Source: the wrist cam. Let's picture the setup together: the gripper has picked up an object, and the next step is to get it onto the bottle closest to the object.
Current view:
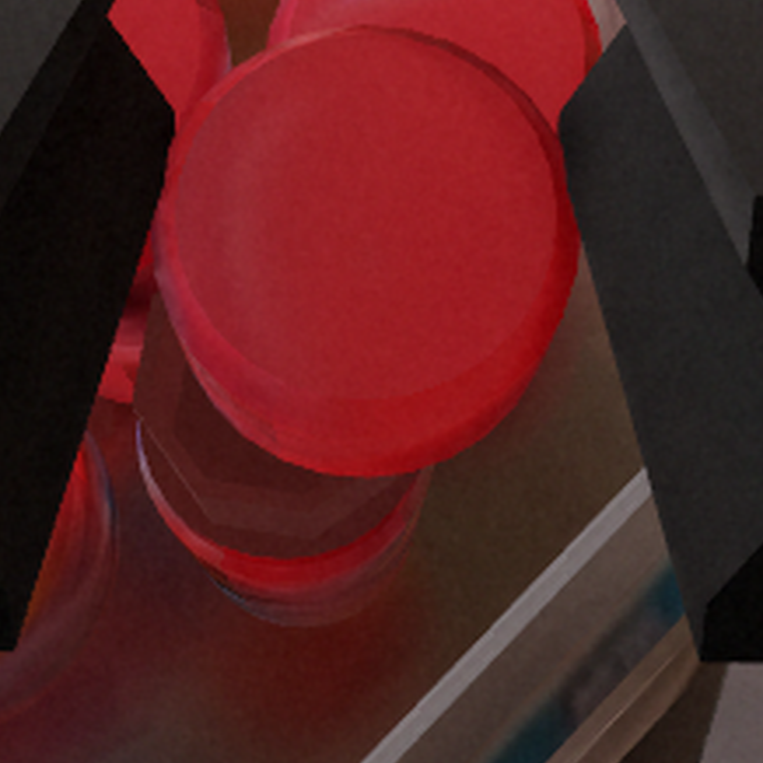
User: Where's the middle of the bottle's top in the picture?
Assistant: (275, 370)

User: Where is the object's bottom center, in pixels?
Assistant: (364, 291)

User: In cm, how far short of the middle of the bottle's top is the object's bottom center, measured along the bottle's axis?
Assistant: Hard to tell when looking along the axis: roughly 0.1 to 1.5 cm. A look from the side would settle it.

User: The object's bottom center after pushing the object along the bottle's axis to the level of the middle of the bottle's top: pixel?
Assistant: (363, 319)

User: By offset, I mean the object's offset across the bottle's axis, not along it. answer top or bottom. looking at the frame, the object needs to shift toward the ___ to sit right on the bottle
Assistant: bottom

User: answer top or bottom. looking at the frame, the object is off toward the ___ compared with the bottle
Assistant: top

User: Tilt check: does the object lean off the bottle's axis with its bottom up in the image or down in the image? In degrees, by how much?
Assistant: 0 degrees
